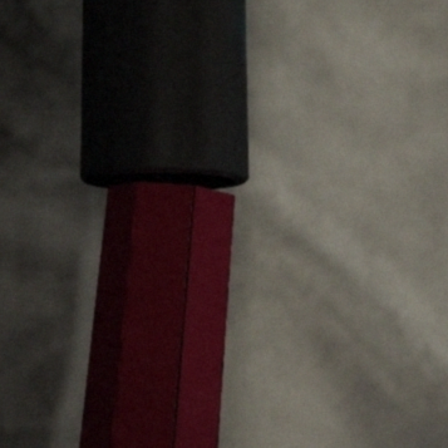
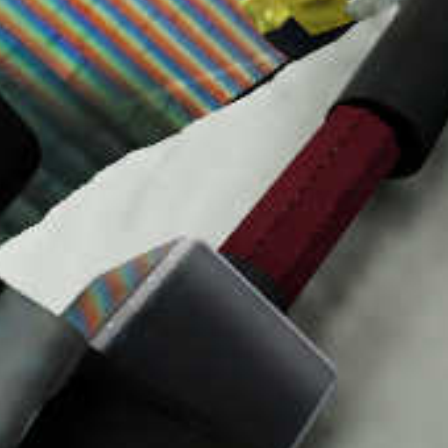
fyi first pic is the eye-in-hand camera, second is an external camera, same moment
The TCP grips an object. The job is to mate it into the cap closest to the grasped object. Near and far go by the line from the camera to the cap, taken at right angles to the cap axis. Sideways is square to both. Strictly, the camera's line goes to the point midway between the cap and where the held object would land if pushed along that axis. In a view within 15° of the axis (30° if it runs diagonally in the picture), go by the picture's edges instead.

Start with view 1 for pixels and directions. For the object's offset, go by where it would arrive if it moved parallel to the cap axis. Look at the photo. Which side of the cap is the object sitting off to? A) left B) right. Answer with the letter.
B
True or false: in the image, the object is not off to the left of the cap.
True
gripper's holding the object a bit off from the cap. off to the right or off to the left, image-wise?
to the right
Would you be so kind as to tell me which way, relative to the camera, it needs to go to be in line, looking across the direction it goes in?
Away from the camera
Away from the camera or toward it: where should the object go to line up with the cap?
Away from it
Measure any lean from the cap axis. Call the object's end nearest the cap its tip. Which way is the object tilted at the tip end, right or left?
Right
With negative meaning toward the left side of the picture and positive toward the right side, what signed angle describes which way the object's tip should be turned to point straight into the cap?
-5°
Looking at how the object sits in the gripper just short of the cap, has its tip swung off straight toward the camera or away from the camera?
Its tip has swung 4° away from the camera.
